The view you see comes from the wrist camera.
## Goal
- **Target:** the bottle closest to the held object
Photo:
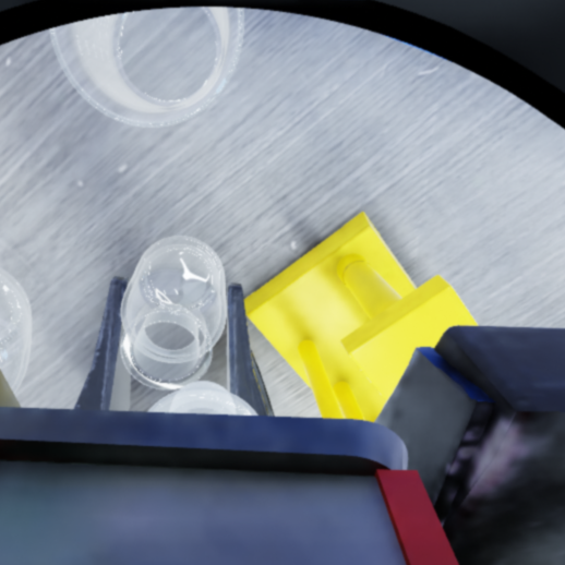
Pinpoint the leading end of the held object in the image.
(202, 408)
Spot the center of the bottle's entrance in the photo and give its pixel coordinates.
(166, 352)
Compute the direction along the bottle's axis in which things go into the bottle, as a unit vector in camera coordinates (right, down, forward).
[-0.01, -0.37, 0.93]
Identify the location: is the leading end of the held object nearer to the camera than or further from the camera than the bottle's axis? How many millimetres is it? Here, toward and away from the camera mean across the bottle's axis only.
Further, 11 mm
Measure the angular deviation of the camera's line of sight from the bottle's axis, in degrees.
30°
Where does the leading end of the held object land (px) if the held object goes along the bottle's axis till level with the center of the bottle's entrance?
(203, 382)
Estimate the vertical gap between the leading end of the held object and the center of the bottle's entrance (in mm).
16 mm
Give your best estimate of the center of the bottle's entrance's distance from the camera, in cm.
16.9 cm
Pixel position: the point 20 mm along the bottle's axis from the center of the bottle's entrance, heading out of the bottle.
(159, 383)
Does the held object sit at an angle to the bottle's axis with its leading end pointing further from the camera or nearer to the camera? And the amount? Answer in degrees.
Further, 5°
